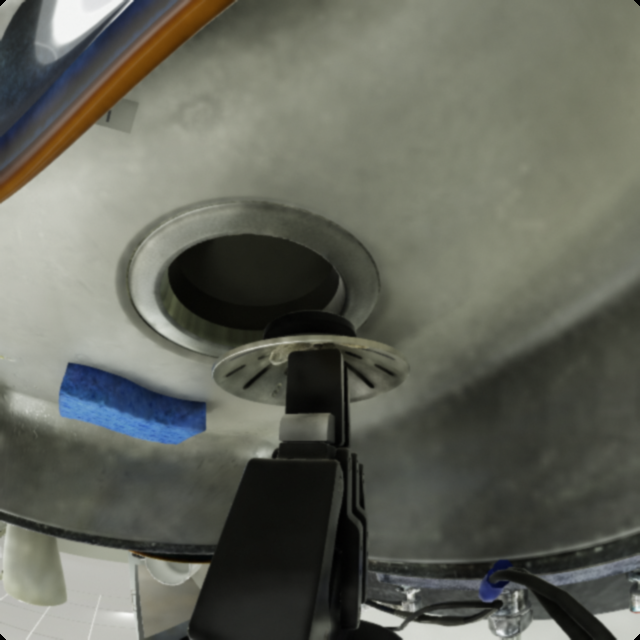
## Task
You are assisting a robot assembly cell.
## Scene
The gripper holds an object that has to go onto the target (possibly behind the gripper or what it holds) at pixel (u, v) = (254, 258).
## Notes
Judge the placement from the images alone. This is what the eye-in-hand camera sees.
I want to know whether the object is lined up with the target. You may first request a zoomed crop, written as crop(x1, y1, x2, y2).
crop(40, 100, 410, 470)
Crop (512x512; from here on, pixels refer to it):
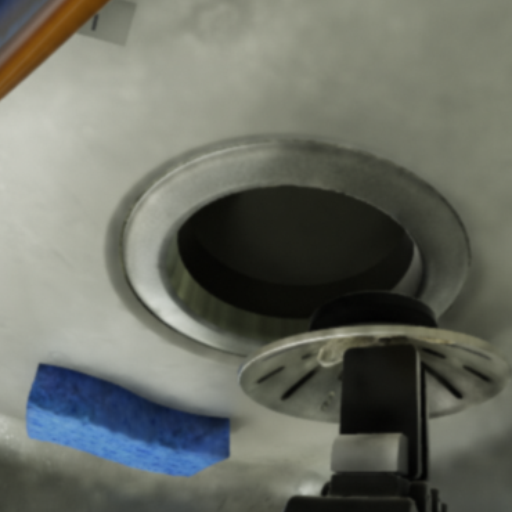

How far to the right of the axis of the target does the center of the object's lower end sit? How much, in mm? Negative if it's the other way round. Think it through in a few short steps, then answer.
Leading end at (373, 317), target at (297, 219)
Gap along the axis ≈ 40.0 mm
Pushed straight on, it lands at (366, 227)
Its miss has a component of 69.2 px right
Scale that way ≈ 2.64 px/mm
Offset = 69.2 / 2.64 = 26.2 mm
Answer: +26.2

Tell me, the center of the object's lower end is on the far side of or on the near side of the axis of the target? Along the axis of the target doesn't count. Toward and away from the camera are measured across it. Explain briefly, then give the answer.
Leading end at (373, 317), target at (297, 219)
Gap along the axis ≈ 40.0 mm
Pushed straight on, it lands at (366, 227)
Its miss has a component of 8.7 px to the far side
Scale that way ≈ 1.81 px/mm
Offset = 8.7 / 1.81 = 4.8 mm
Answer: Far side

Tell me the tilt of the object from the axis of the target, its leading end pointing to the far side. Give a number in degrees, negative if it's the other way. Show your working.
If it were straight, the object would be seen about 59° from end-on
It's seen about 62° from end-on
Its tail end leans 62 - 59 = 3° to the far side, so its leading end points to the near side
Answer: -3
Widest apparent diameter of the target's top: 221 px
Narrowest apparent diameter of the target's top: 157 px
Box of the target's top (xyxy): [188, 127, 408, 284]
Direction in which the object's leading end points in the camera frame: [-0.04, -0.87, 0.50]
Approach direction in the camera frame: [-0.08, -0.84, 0.53]
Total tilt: 4°
